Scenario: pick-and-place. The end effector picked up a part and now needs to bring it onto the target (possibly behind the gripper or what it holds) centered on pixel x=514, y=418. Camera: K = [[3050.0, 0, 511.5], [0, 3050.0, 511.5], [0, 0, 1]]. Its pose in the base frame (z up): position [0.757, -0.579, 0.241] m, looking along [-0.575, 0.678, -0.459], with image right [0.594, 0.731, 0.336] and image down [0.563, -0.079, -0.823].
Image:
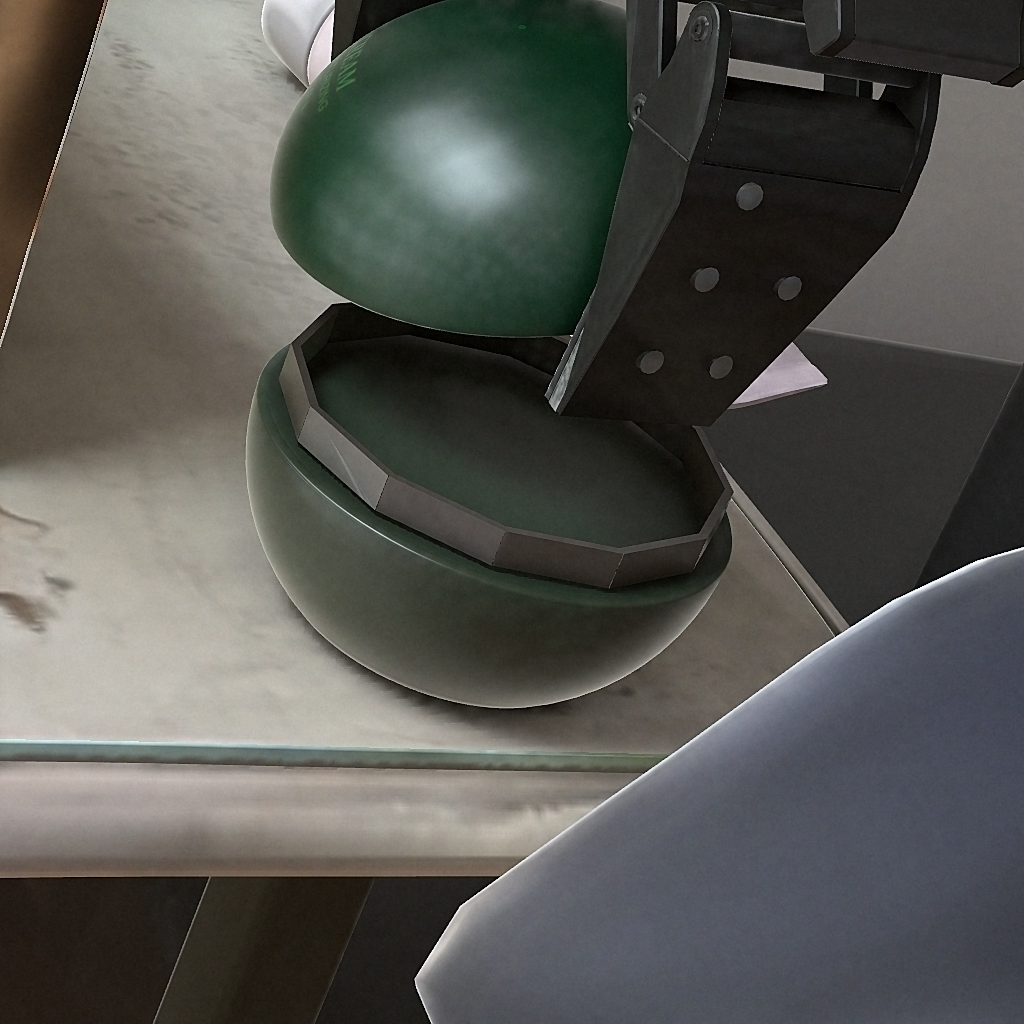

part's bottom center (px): (521, 200)
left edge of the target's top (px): (297, 332)
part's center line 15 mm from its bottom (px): (521, 113)
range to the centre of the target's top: 45.6 cm
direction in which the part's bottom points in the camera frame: [0.00, 0.79, 0.61]
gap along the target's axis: 26 mm
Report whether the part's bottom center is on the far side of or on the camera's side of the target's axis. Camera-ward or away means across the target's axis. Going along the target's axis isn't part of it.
far side
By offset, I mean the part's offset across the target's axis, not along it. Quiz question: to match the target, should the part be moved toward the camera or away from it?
Toward it
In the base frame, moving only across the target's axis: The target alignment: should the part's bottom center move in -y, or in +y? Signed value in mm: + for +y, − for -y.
-6
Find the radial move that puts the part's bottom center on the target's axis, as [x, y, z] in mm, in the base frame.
[20.1, -5.9, 0.0]
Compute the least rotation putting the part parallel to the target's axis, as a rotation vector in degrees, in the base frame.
[-21, 6, 0]
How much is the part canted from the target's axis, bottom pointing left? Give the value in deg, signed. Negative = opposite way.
-18
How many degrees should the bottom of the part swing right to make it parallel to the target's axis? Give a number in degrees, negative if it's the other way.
-18
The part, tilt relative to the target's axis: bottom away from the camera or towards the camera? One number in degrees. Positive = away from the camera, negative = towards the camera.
12
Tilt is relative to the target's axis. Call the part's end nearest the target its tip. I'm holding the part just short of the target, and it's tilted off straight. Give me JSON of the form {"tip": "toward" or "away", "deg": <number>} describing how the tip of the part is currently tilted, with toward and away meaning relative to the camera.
{"tip": "away", "deg": 12}
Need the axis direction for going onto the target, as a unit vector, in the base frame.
[0.00, 0.00, -1.00]
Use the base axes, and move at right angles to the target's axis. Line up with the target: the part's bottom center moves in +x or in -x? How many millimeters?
20 mm +x
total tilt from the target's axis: 21 degrees
